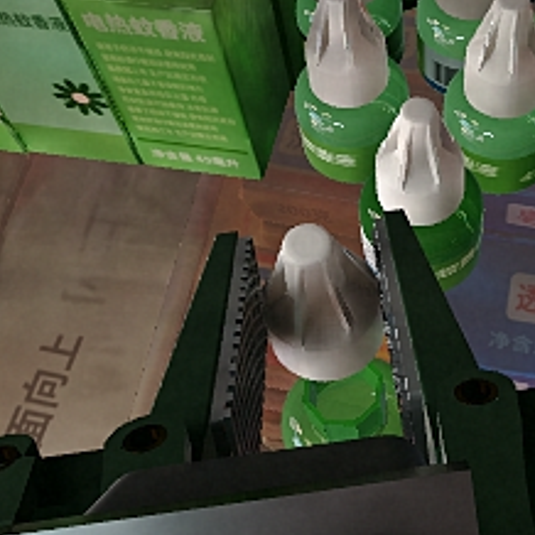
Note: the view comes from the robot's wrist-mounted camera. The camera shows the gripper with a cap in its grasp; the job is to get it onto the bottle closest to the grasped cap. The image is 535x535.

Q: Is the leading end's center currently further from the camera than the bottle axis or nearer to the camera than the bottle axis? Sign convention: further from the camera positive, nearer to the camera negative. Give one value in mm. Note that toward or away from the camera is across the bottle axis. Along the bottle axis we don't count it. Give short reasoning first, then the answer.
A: Leading end at (327, 326), bottle at (342, 387)
Gap along the axis ≈ 26.9 mm
Pushed straight on, it lands at (339, 369)
Its miss has a component of 18.3 px further from the camera
Scale that way ≈ 3.63 px/mm
Offset = 18.3 / 3.63 = 5.0 mm
=> 5.0
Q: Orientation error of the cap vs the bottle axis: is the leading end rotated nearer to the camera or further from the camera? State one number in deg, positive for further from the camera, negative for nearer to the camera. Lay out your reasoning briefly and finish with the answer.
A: If it were straight, the cap would be seen about 25° from end-on
It's seen about 25° from end-on
Its top leans 25 - 25 = 0°
=> 0
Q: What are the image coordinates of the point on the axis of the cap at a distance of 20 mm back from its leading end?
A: (318, 288)
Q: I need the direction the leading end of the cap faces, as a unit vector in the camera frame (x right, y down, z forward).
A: [0.05, 0.47, 0.88]
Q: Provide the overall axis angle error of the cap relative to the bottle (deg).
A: 1
